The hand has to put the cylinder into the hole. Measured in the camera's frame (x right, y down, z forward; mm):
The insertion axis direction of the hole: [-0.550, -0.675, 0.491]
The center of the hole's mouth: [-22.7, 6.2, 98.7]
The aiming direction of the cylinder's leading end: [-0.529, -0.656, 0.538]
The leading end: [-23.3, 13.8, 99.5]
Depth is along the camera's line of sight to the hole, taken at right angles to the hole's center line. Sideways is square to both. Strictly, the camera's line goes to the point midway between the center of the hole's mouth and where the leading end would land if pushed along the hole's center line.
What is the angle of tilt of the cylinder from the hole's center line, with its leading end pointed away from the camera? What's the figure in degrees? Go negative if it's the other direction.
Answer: +3

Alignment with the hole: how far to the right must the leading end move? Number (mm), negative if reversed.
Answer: +4

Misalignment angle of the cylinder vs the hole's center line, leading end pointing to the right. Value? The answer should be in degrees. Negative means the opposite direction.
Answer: +1

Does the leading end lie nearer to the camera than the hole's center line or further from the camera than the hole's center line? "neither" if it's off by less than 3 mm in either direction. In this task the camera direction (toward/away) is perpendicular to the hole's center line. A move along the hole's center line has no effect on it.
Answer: further
